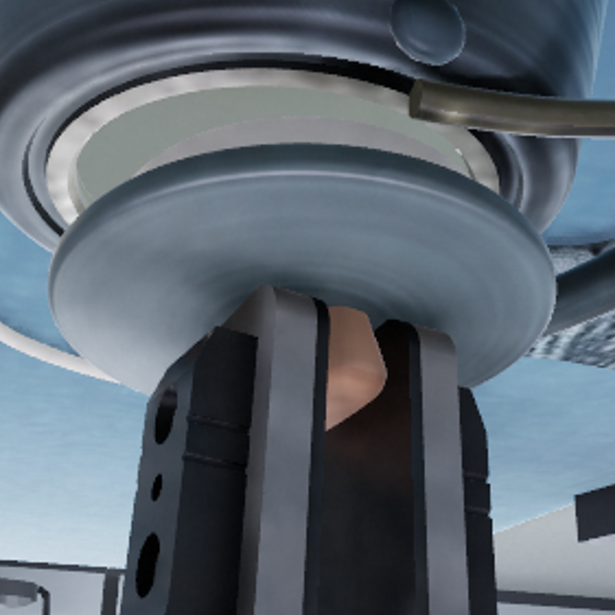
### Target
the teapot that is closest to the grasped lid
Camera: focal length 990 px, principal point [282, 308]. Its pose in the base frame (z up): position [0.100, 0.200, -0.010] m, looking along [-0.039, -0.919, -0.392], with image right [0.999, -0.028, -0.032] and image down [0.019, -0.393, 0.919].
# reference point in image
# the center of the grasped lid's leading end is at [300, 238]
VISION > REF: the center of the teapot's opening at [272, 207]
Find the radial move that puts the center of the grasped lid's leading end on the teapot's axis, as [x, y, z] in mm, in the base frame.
[-3.9, -2.0, 0.0]
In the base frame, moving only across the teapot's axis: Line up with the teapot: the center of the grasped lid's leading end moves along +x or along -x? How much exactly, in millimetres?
-x, 3.9 mm
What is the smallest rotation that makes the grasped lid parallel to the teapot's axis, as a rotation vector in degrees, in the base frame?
[7, -1, 0]
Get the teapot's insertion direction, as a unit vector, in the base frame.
[0.00, 0.00, -1.00]
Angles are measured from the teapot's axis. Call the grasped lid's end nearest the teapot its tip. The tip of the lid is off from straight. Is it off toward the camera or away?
away
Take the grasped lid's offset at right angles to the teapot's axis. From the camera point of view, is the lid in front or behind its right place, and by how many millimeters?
In front, 2.2 mm
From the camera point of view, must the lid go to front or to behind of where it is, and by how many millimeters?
To behind, 2.2 mm
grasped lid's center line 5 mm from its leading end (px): [300, 271]
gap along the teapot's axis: 5.7 mm
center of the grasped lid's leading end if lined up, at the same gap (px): [271, 245]
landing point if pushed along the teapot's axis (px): [301, 200]
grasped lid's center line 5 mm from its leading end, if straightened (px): [299, 273]
